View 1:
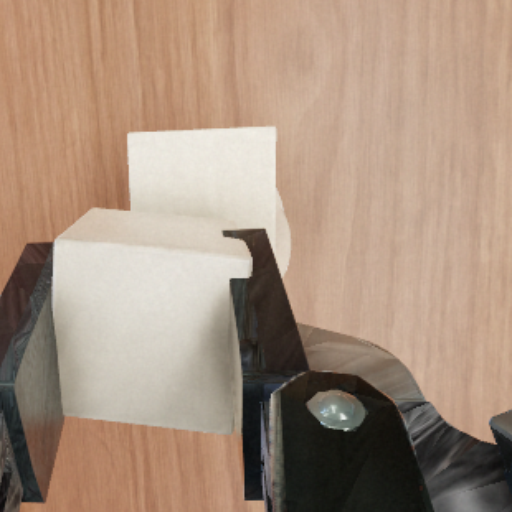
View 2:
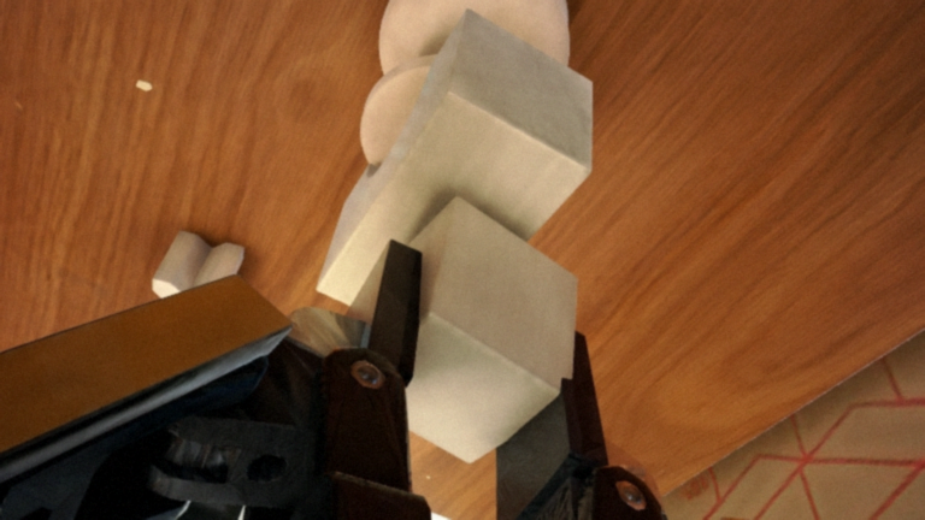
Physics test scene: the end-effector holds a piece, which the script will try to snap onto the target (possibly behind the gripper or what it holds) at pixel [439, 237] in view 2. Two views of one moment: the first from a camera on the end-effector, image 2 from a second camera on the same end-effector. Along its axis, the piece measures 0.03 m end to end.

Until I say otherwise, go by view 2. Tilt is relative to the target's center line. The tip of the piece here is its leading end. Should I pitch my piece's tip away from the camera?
No.
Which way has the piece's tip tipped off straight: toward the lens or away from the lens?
Away from the lens, by 2°.
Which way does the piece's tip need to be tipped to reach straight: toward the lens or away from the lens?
Toward the lens, by 2°.
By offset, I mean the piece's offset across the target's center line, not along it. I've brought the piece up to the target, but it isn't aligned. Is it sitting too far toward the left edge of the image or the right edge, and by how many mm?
The right edge, 8.2 mm
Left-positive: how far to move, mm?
8.2 mm
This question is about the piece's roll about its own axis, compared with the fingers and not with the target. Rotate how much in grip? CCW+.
+8°
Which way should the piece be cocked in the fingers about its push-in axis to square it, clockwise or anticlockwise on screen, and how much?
anticlockwise, 8°
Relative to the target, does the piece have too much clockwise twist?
Yes.
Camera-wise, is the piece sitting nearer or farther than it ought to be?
farther
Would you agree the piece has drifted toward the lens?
No
